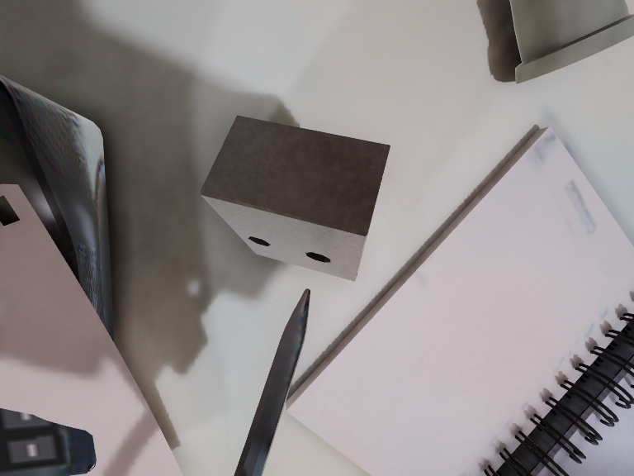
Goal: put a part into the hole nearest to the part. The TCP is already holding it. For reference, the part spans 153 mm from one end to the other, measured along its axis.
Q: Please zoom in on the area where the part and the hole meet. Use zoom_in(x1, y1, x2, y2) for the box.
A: zoom_in(220, 230, 370, 380)
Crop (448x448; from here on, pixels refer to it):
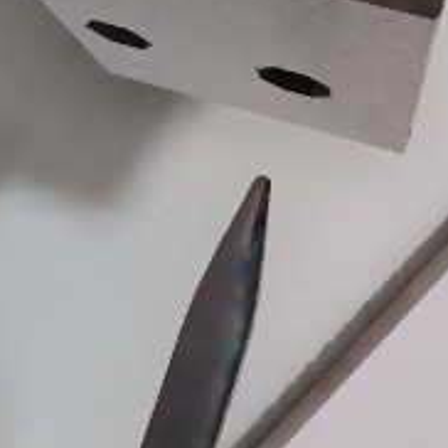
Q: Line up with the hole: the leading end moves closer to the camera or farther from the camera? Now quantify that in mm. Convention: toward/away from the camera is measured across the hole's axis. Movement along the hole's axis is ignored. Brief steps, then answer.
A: Leading end at (264, 175), hole at (293, 82)
Gap along the axis ≈ 10.3 mm
Pushed straight in, it lands at (291, 89)
Its miss has a component of 7.5 px farther from the camera
Scale that way ≈ 2.14 px/mm
Offset = 7.5 / 2.14 = 3.5 mm
Answer: 3.5 mm closer
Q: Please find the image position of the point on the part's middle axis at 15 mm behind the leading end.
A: (223, 310)
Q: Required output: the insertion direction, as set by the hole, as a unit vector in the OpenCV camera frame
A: [0.29, -0.91, 0.31]
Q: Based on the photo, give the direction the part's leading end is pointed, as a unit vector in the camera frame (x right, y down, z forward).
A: [0.29, -0.92, 0.27]
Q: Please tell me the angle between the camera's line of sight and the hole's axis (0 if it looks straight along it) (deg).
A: 76
